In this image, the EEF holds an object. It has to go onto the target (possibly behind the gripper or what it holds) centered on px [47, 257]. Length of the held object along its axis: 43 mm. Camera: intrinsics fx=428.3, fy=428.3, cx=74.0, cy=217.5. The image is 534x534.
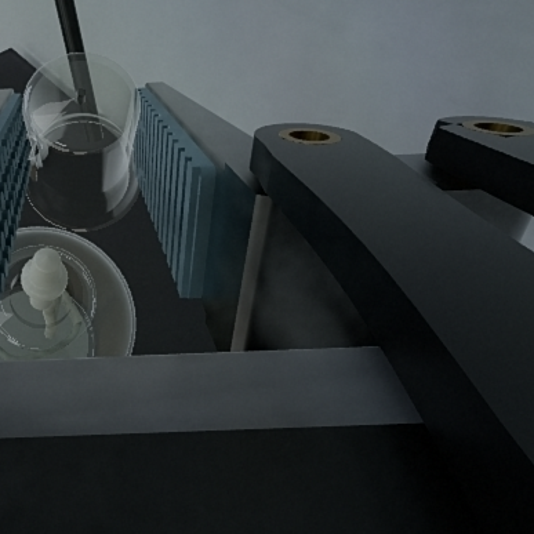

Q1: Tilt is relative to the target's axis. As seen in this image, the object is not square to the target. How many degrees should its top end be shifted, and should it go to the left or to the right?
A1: 6 degrees, to the right
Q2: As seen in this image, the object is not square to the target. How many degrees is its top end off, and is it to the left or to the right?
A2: 6 degrees, to the left
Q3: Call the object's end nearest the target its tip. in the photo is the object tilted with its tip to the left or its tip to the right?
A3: right
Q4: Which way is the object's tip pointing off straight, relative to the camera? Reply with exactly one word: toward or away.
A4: away
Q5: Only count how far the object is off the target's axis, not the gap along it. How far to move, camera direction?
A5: 9.8 mm toward the camera.
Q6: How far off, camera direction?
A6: 9.8 mm too far from the camera.
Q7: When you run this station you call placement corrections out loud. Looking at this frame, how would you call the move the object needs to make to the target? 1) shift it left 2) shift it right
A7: 1
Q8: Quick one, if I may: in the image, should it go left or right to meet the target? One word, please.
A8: left
